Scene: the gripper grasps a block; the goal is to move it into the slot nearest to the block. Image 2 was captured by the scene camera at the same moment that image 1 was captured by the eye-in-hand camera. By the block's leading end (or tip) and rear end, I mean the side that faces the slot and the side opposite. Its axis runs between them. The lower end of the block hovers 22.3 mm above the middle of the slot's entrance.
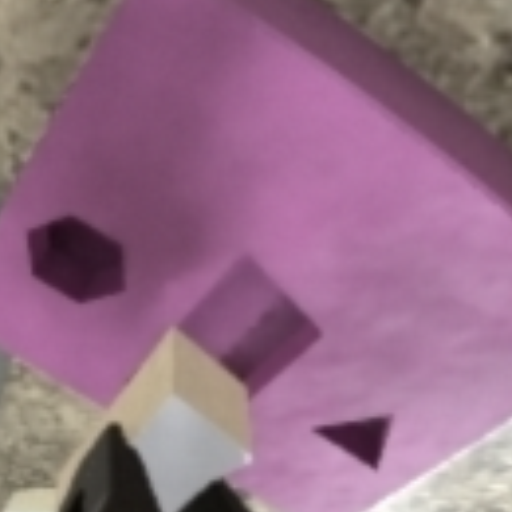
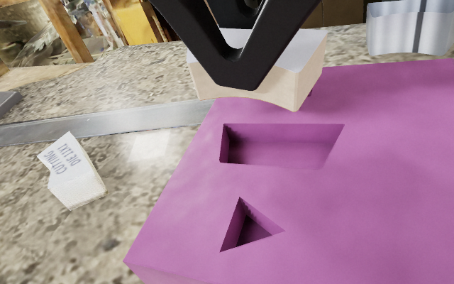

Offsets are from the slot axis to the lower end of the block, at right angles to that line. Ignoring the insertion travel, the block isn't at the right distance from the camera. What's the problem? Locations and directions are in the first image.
It's too far from the camera.
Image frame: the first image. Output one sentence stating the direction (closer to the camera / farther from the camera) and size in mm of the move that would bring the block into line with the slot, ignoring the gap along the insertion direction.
Move it 3.4 mm closer to the camera.
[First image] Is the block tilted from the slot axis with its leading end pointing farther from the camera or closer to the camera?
Farther
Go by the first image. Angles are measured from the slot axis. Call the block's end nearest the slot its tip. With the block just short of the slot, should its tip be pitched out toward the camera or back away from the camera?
Out toward the camera
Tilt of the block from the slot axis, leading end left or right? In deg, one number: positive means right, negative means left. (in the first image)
-13
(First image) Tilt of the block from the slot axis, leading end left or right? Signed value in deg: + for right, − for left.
-13
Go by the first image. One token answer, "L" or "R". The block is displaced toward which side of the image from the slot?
L
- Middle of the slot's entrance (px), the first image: [225, 353]
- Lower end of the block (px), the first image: [155, 426]
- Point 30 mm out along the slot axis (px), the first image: [192, 459]
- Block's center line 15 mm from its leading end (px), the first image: [153, 482]
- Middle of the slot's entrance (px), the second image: [273, 143]
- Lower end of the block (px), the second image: [251, 85]
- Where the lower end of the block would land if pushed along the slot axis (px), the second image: [262, 130]
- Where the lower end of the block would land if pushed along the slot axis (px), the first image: [182, 350]
